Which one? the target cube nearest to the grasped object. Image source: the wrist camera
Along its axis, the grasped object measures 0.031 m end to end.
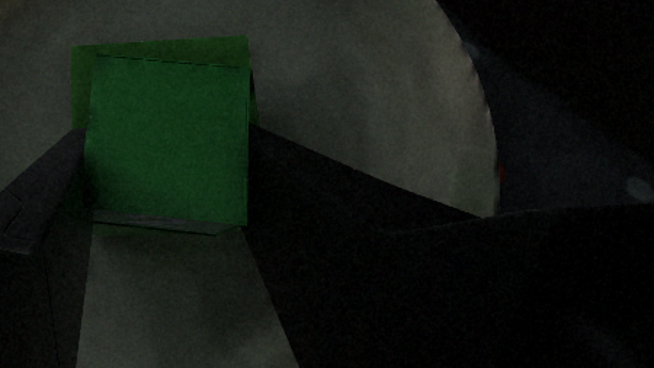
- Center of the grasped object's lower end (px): [155, 166]
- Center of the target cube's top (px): [163, 123]
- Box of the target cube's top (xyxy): [70, 33, 272, 222]
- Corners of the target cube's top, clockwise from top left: [70, 45], [248, 33], [272, 215], [71, 222]
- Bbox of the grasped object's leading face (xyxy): [86, 102, 220, 236]
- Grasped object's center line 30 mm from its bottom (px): [167, 135]
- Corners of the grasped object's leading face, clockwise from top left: [100, 102], [220, 113], [215, 236], [86, 222]
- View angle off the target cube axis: 17 degrees
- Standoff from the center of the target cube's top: 3.6 mm
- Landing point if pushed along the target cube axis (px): [155, 169]
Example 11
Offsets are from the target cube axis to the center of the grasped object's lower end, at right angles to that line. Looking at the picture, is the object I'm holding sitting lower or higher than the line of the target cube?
lower
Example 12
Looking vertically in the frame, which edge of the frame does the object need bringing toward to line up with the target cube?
The top edge
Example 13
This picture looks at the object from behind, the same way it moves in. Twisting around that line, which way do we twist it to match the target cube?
Counterclockwise.
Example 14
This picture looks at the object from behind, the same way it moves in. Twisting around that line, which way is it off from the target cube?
Clockwise.
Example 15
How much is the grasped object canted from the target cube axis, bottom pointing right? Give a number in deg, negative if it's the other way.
-4
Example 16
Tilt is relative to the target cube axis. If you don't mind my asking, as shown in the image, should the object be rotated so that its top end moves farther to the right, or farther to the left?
Its top end should move 4° farther to the left.
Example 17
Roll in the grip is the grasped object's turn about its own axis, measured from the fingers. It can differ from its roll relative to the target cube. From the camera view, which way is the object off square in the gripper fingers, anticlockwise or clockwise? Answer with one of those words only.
clockwise
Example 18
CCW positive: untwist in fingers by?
+9°
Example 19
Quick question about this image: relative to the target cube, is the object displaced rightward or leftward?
It's displaced leftward.
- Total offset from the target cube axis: 12.5 mm
